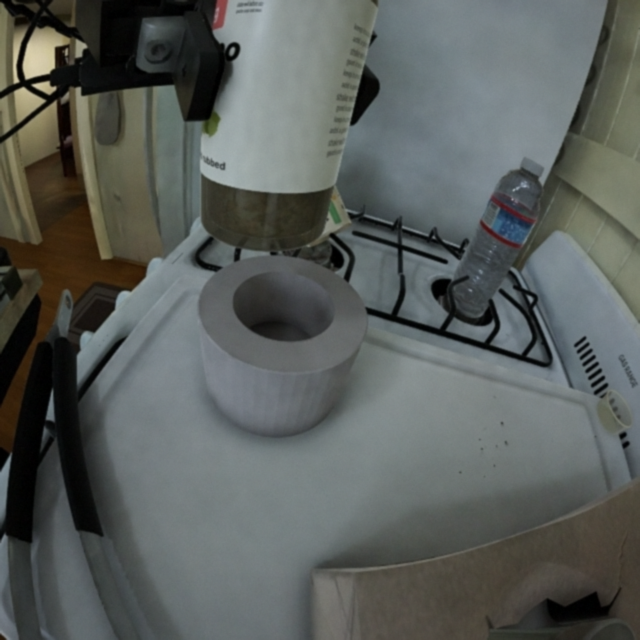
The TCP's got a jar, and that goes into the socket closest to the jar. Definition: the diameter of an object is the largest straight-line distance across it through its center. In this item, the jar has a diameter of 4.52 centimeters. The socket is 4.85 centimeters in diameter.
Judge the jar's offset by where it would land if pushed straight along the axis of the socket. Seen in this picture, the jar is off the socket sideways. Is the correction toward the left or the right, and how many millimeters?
Toward the right, 13.1 mm
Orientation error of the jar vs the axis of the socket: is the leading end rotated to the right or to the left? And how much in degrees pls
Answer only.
0°
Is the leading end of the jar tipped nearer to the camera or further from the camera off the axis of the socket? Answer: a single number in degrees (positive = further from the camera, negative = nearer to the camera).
0
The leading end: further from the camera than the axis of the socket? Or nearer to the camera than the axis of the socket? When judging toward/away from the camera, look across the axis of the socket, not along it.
nearer
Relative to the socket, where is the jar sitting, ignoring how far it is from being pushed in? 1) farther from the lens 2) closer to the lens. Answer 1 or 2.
2
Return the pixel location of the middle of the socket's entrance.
x=284, y=302
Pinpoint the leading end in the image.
x=262, y=222
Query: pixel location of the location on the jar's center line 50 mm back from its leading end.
x=282, y=82
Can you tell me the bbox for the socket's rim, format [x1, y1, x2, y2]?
[232, 271, 334, 341]
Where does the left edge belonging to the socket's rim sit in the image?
x=233, y=296
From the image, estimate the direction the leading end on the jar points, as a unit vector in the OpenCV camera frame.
[-0.19, 0.71, 0.68]
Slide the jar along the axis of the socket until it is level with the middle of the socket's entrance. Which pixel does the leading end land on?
x=254, y=310
